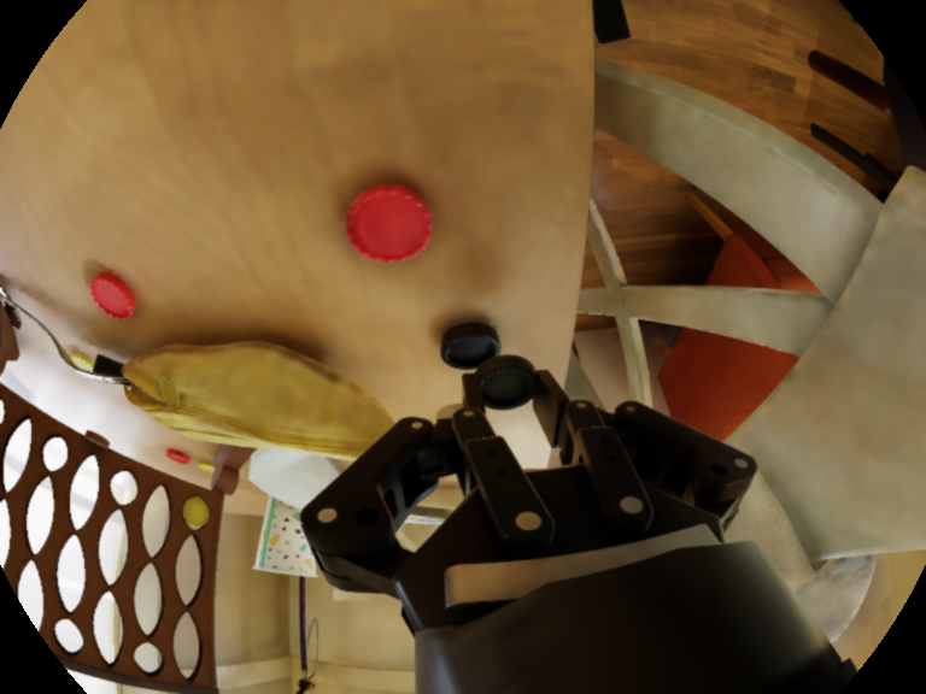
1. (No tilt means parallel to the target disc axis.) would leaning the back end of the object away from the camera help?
yes
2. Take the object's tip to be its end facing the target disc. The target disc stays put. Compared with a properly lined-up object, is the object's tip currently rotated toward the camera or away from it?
The tip is rotated 13° away from the camera.
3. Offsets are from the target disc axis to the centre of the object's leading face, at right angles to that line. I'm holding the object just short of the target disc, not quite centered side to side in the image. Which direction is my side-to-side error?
Rightward.
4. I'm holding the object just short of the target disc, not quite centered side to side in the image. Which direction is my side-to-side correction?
Leftward.
